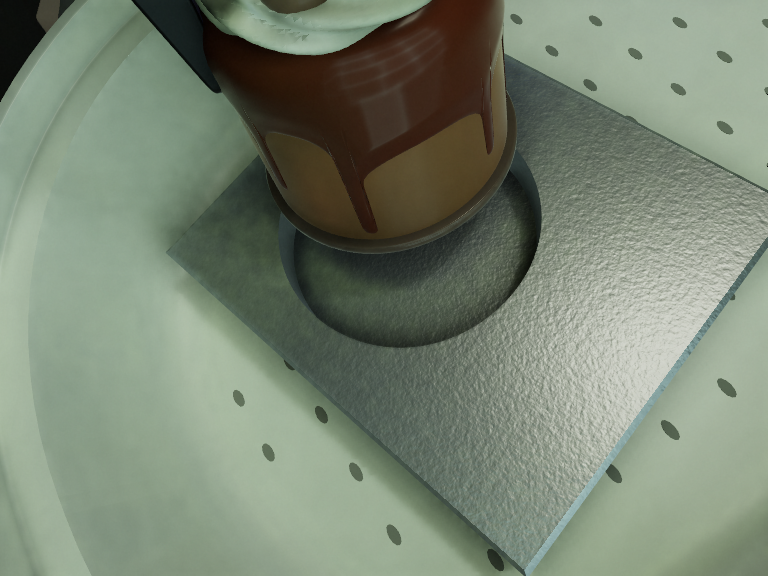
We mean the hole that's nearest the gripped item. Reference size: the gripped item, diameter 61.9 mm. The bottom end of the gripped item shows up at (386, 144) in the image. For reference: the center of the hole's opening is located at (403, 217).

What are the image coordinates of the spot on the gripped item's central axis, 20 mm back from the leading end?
(369, 83)
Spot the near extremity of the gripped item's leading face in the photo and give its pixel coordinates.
(417, 250)
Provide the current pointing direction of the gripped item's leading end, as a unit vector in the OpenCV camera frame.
[0.19, 0.41, 0.89]
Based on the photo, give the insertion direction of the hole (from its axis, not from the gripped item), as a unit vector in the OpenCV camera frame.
[0.17, 0.33, 0.93]
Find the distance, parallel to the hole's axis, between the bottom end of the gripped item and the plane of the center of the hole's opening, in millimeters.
3.7 mm
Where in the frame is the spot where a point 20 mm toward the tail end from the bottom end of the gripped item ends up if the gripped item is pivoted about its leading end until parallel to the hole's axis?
(371, 89)
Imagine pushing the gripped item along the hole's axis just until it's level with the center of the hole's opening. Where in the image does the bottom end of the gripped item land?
(389, 152)
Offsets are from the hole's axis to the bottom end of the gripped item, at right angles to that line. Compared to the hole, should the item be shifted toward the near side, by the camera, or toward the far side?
Toward the near side, 18.7 mm.
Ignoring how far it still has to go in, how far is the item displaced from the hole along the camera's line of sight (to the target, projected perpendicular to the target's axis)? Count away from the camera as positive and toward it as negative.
+18.7 mm
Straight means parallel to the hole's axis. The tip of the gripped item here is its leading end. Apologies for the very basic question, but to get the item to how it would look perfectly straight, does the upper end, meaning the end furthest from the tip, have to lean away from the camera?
No
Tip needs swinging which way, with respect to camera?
Away from the camera.
